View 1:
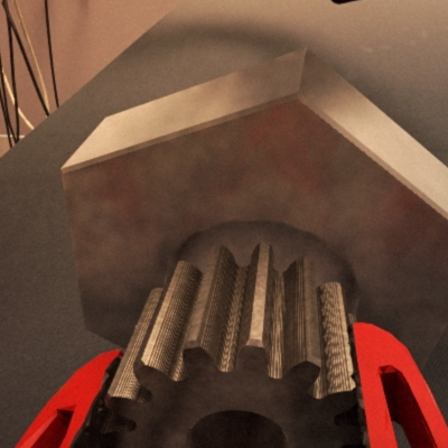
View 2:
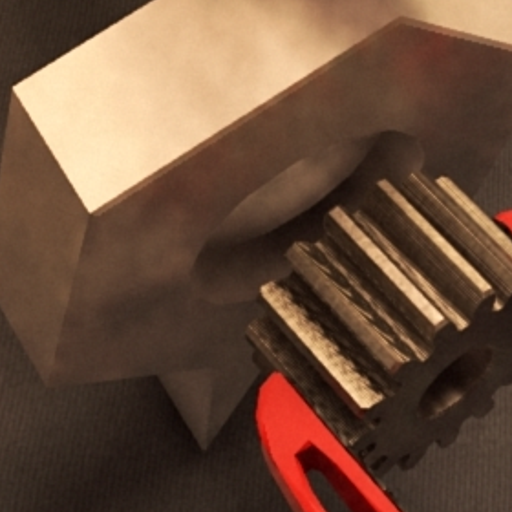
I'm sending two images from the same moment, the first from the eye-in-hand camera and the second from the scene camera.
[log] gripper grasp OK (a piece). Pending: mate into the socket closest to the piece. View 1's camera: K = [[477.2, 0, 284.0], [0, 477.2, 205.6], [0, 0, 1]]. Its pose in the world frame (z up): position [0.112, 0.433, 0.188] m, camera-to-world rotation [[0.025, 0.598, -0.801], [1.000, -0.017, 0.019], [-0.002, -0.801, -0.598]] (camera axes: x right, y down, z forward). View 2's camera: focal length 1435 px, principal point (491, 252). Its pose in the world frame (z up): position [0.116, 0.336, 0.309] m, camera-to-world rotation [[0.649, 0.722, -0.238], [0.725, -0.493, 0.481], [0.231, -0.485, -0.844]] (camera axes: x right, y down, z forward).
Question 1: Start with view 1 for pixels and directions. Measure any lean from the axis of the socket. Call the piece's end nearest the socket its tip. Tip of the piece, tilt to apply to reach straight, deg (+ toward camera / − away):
10°

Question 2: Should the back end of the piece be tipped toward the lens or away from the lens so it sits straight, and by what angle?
Away from the lens, 10°

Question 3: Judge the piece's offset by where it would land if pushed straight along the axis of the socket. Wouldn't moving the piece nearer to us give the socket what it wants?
No

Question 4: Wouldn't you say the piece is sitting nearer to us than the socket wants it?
Yes

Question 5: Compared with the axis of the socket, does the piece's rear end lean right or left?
right

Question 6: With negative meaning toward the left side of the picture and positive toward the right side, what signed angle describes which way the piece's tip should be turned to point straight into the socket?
+3°

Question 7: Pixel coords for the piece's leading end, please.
(250, 330)

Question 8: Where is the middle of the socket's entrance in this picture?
(261, 295)

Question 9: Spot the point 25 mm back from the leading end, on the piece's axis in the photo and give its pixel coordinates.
(237, 442)

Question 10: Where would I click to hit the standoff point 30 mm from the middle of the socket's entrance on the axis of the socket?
(238, 423)

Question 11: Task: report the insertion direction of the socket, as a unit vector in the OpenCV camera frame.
[0.10, -0.60, 0.80]

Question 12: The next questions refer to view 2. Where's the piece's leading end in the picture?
(353, 271)

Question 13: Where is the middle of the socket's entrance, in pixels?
(310, 220)

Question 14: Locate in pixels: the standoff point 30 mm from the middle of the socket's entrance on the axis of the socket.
(410, 368)

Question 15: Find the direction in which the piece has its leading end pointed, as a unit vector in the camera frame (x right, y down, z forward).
[-0.65, -0.65, 0.39]

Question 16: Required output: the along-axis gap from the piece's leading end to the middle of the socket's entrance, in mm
13 mm

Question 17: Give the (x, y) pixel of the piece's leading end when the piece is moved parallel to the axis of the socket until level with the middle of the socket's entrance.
(311, 210)

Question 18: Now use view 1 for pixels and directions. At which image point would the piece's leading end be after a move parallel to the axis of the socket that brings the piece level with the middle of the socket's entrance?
(259, 284)

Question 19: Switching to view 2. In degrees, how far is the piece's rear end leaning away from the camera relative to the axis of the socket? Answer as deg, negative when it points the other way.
-7

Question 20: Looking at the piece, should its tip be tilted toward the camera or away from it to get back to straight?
toward
